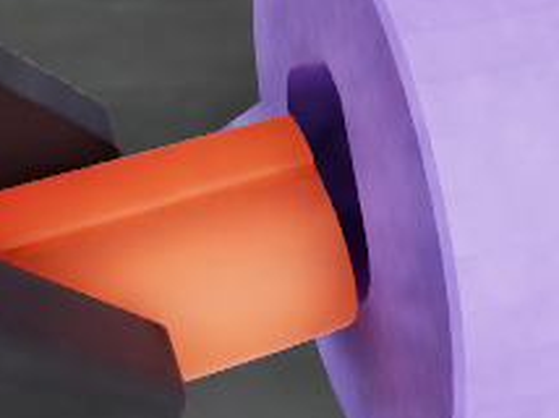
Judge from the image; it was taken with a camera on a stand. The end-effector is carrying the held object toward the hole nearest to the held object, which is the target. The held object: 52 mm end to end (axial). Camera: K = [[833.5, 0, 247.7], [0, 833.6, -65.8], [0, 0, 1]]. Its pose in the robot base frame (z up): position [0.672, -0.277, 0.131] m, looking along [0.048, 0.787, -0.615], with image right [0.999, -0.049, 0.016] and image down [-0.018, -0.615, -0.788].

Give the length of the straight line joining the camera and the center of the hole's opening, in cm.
8.4 cm
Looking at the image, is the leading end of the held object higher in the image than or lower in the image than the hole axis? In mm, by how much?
Lower, 3.3 mm
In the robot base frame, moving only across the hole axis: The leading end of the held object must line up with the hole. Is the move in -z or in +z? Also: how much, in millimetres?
+z, 4.7 mm
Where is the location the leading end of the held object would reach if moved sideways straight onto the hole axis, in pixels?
(308, 171)
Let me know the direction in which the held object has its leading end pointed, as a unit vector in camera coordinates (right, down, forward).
[0.94, -0.19, 0.28]
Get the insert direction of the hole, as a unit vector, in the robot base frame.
[0.98, 0.19, 0.00]
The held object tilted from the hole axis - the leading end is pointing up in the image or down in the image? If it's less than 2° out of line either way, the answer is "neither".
Up
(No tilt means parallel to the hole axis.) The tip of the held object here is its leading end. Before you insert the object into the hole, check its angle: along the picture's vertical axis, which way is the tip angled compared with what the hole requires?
Up
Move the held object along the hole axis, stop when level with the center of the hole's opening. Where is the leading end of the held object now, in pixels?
(322, 205)
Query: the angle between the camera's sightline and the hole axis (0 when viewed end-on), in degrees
76°
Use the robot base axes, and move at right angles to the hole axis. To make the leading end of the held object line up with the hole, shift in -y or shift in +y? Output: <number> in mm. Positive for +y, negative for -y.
+0.9
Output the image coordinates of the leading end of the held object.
(308, 208)
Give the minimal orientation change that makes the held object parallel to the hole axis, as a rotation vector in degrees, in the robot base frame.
[0, -1, -6]
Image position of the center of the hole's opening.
(323, 168)
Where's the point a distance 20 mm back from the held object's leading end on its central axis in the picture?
(108, 268)
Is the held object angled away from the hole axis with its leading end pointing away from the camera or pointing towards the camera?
Away
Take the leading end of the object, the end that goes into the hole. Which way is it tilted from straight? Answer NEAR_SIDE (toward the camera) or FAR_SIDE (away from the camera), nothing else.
FAR_SIDE
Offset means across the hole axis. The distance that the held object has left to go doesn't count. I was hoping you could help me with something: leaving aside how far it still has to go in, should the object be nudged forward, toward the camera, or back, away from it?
forward
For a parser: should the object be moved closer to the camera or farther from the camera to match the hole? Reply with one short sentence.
It should be moved closer to the camera.
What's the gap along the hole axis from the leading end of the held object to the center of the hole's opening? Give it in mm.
1.5 mm
